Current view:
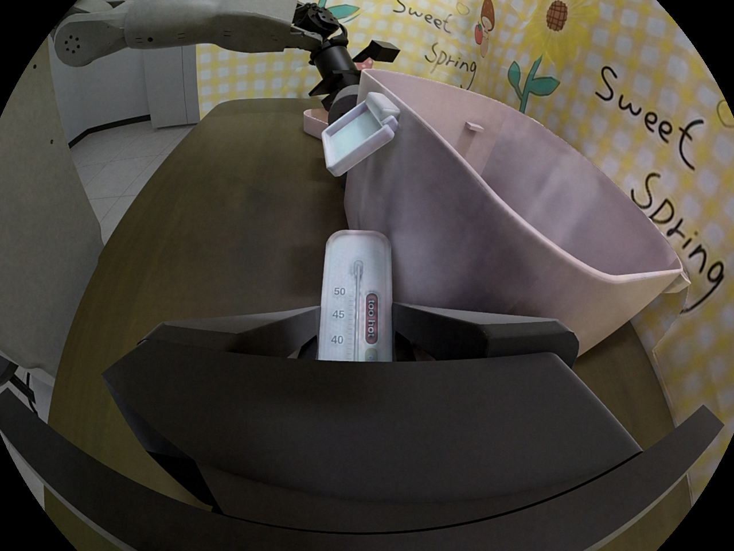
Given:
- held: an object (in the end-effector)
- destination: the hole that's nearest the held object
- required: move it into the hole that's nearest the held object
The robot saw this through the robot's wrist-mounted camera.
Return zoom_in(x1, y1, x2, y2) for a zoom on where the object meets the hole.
zoom_in(240, 70, 550, 380)
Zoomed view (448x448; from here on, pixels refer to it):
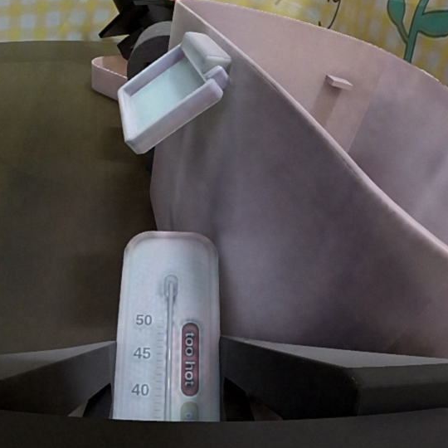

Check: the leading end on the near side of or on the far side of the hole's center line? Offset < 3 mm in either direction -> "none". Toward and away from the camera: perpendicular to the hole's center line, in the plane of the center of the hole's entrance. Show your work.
Leading end at [171, 238], hole at [166, 72]
Gap along the axis ≈ 155.1 mm
Pushed straight in, it lands at [175, 84]
Its miss has a component of 12.0 px to the far side
Scale that way ≈ 1.41 px/mm
Offset = 12.0 / 1.41 = 8.5 mm
=> Far side

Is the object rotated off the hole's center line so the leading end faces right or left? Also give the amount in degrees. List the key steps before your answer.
Leading end at [171, 238]
50 mm back along its center line: [167, 388]
If it were straight, that would be at [169, 370]
The difference has a component of 0.3 px left
At about 3.76 px/mm, that's 0.3 / 3.76 = 0.1 mm
Its tail end leans asin(0.1 / 50) = 0° that way
=> 0°

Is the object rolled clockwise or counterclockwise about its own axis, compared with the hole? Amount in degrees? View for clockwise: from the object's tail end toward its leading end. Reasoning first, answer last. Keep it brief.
Across its leading end, its midline runs from [138, 237] to [204, 239]
Matched to the hole, that would run from [138, 235] to [204, 241]
So it's rolled about 7° counterclockwise
=> Counterclockwise, 7°

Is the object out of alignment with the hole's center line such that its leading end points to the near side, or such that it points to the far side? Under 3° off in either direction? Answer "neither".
Near side
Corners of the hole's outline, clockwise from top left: [143, 61], [191, 67], [189, 83], [141, 77]
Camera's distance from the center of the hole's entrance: 26.7 cm
